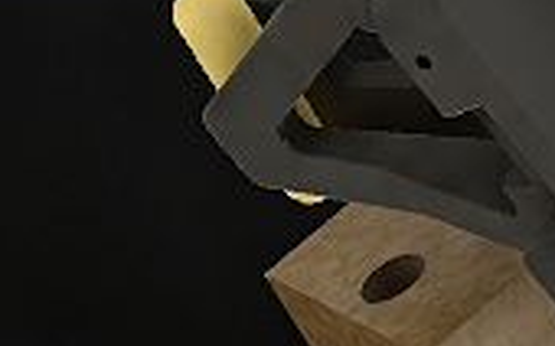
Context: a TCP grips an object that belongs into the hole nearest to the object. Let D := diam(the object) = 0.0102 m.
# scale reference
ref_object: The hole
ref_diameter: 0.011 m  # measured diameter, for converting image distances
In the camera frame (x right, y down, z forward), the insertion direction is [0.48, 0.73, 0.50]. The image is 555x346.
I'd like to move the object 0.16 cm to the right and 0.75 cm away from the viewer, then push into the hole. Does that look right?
No. That move goes the wrong way. Move the object 0.16 cm to the right and 0.75 cm toward the viewer. Then slide it straight in.
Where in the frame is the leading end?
(324, 191)
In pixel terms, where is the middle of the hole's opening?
(392, 278)
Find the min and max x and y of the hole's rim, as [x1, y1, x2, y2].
[360, 253, 425, 303]
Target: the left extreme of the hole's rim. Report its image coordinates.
(361, 298)
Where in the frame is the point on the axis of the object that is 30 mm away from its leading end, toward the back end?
(225, 37)
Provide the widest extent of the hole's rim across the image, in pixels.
75 px
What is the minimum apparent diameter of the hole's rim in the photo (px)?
35 px
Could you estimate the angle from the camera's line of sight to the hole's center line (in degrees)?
62°
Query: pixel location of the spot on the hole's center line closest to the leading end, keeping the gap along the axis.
(345, 205)
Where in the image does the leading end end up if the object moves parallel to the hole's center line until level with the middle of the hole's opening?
(371, 264)
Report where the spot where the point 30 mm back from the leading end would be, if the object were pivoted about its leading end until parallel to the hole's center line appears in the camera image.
(225, 38)
